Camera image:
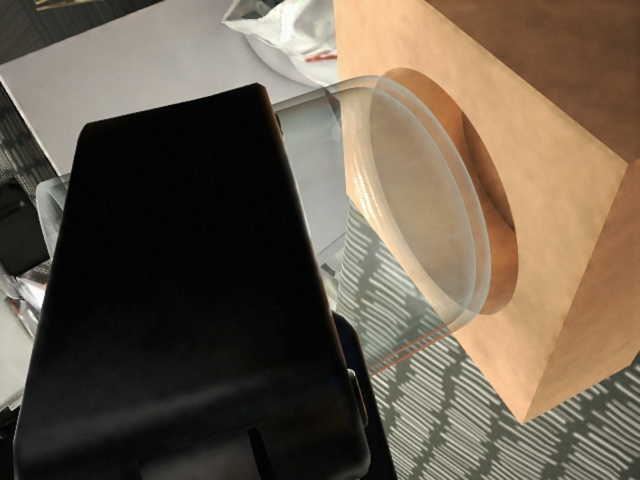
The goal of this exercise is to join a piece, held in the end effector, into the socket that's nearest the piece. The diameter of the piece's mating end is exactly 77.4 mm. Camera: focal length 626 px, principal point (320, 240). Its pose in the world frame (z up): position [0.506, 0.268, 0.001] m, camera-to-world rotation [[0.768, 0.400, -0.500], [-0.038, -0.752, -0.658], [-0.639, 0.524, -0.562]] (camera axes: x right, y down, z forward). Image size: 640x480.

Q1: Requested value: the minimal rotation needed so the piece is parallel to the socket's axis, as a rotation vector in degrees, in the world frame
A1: [0, 0, 0]

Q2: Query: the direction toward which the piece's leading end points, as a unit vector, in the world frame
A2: [0.42, 0.11, -0.90]

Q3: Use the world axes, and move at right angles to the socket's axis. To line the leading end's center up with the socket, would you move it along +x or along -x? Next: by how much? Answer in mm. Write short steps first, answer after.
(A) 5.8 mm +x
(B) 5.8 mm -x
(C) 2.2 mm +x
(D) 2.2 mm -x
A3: Move down in the image ≈ 1.1 mm, along [0.68, -0.70, 0.23]
Move farther from the camera ≈ 10.7 mm, along [-0.61, -0.70, -0.36]
x: 1.1 × 0.68 + 10.7 × -0.61 = -5.8 mm
Final answer: B

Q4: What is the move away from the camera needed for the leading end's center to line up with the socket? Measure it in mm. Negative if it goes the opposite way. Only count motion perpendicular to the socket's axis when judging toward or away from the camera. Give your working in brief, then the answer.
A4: Leading end at (419, 197), socket at (433, 195)
Gap along the axis ≈ 9.0 mm
Pushed straight in, it lands at (446, 186)
Its miss has a component of 15.5 px closer to the camera
Scale that way ≈ 1.45 px/mm
Offset = 15.5 / 1.45 = 10.7 mm
Final answer: 10.7

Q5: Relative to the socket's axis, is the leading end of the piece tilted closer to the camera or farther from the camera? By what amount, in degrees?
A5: 0 degrees

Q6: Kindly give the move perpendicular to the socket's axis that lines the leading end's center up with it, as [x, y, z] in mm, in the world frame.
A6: [-5.8, -8.3, -3.6]
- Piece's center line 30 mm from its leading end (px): (325, 238)
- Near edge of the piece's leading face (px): (474, 173)
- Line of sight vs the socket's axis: 66 degrees
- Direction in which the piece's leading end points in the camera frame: [0.89, -0.38, 0.23]
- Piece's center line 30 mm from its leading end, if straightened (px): (325, 238)
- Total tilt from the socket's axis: 0 degrees
